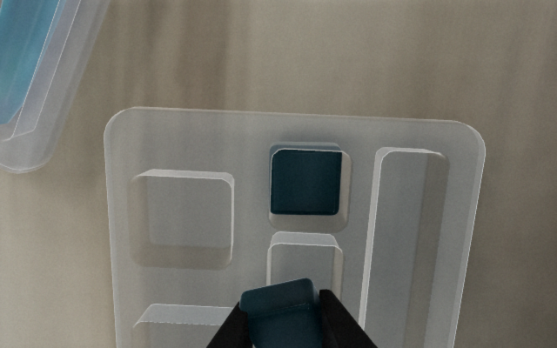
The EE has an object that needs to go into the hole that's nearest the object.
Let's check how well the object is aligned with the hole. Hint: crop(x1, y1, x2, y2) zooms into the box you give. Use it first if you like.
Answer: crop(230, 148, 430, 348)
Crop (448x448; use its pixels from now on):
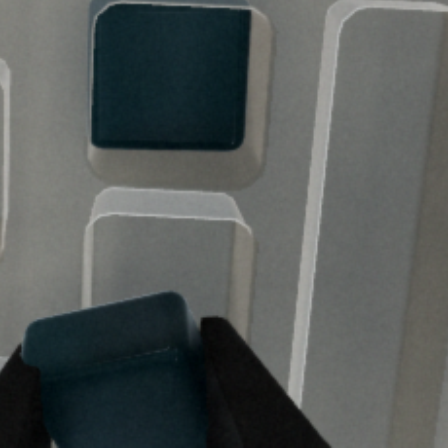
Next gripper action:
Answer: Tilt the object's back end 19° nearer to the camera, pivoting on its leading end. Turn it 21° clockwise, as seen from its back end. Move the object 5.3 mm to the right and 3.5 mm nearer to the camera. Then guide it straight in.
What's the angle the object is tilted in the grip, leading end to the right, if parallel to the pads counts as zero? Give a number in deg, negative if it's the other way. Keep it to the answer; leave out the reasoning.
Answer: +2
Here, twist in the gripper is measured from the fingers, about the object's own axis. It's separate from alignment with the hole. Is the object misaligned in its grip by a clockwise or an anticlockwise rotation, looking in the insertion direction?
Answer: Anticlockwise
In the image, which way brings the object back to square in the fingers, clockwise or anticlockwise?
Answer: clockwise
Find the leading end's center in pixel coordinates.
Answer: [126, 352]
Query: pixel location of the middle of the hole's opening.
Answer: [166, 300]
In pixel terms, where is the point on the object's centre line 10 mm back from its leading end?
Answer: [125, 422]
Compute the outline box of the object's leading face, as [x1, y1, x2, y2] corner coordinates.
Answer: [21, 279, 226, 415]
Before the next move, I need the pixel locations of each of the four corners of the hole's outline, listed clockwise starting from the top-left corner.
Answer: [84, 213], [258, 222], [244, 383], [77, 374]
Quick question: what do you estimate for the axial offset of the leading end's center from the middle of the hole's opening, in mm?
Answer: 6.3
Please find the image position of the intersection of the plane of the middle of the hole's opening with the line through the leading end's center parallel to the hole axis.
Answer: [126, 325]
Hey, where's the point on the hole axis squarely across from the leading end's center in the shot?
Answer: [168, 325]
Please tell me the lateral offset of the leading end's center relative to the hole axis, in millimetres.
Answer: 6.3
